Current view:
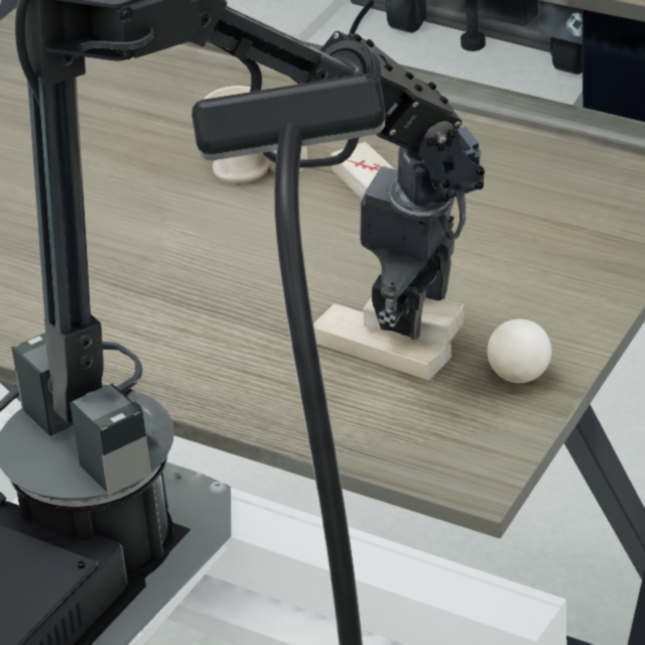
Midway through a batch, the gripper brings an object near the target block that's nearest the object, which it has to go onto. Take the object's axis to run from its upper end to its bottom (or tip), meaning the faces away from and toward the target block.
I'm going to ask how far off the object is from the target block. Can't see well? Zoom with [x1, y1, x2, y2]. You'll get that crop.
[210, 190, 550, 530]
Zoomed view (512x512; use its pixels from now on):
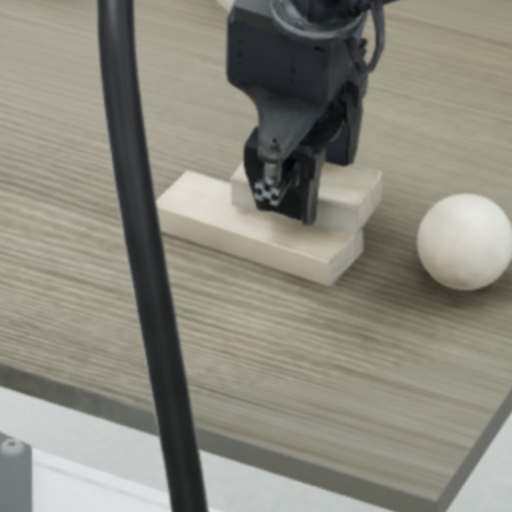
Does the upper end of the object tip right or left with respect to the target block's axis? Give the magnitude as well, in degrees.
right, 2°
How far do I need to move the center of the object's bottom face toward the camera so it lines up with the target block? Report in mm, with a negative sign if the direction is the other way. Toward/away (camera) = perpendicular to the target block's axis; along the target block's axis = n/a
4.6
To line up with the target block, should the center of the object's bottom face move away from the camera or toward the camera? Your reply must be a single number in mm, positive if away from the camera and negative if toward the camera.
-4.6
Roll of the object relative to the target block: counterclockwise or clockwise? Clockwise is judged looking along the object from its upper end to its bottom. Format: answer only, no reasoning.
counterclockwise
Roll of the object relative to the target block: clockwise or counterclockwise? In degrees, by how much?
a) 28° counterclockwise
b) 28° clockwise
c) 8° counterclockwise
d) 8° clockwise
c
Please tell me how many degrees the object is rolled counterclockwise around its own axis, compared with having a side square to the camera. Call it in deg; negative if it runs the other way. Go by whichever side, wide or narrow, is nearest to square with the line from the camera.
-22
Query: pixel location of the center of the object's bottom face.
(306, 201)
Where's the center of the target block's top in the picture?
(256, 215)
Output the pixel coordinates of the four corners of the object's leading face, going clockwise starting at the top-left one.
(256, 168), (382, 198), (357, 236), (230, 204)
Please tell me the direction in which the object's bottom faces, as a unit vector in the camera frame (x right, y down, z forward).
[0.03, 0.80, 0.60]
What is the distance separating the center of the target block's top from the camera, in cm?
166.6 cm
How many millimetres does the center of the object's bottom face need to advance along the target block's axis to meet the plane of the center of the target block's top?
2.1 mm
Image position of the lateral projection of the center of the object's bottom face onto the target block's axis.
(256, 211)
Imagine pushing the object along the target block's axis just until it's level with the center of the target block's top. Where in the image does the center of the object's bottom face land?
(306, 205)
